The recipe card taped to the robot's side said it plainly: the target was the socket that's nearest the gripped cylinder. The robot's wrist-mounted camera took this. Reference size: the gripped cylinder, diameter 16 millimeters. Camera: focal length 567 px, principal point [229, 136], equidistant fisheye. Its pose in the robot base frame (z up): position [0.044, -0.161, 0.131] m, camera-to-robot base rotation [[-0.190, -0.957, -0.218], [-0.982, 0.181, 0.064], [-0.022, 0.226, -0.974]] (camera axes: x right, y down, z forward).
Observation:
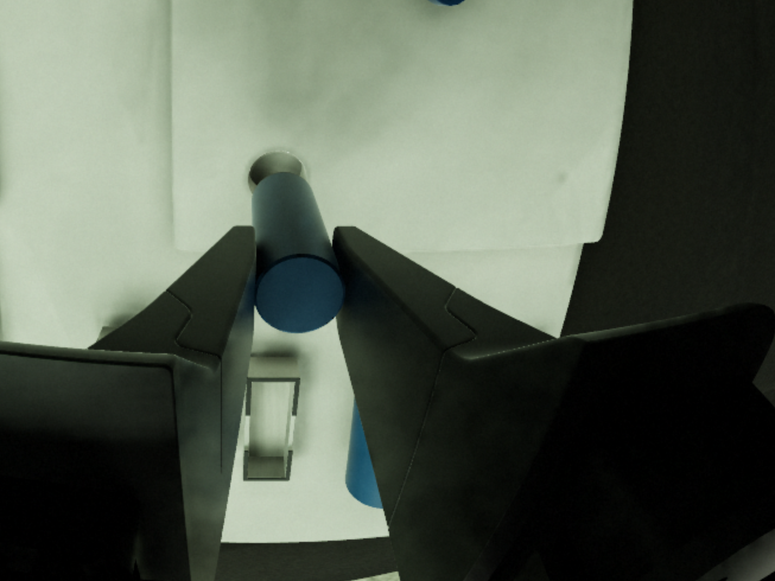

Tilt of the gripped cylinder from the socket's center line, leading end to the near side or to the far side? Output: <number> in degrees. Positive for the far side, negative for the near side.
0.2
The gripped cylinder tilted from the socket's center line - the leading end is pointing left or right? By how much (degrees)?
Right, 0.4°
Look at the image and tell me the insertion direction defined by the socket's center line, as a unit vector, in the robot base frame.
[0.00, 0.00, -1.00]
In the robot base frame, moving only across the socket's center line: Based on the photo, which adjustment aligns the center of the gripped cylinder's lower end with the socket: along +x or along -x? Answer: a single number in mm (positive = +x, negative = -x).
-1.8
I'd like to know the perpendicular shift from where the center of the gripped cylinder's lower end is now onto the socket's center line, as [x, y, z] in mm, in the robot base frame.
[-1.8, 0.2, 0.0]
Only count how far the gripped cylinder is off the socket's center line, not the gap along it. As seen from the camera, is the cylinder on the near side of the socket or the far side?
near
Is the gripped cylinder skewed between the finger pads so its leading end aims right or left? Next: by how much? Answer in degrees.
Right, 0.6°
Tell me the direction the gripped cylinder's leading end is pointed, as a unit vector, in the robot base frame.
[0.00, -0.01, -1.00]
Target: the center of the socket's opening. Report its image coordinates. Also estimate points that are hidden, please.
[277, 179]
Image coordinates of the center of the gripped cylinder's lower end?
[282, 201]
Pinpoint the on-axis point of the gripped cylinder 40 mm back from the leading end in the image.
[295, 272]
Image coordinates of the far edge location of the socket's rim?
[282, 206]
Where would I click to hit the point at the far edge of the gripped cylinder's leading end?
[288, 229]
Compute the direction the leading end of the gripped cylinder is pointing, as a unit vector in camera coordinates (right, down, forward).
[0.03, -0.22, 0.97]
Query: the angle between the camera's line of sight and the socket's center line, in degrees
17.8°
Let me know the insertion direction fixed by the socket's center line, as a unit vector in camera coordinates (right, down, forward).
[0.02, -0.23, 0.97]
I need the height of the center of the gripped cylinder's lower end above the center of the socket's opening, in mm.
24.7 mm
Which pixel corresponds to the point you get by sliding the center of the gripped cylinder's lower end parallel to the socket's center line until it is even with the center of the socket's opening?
[277, 173]
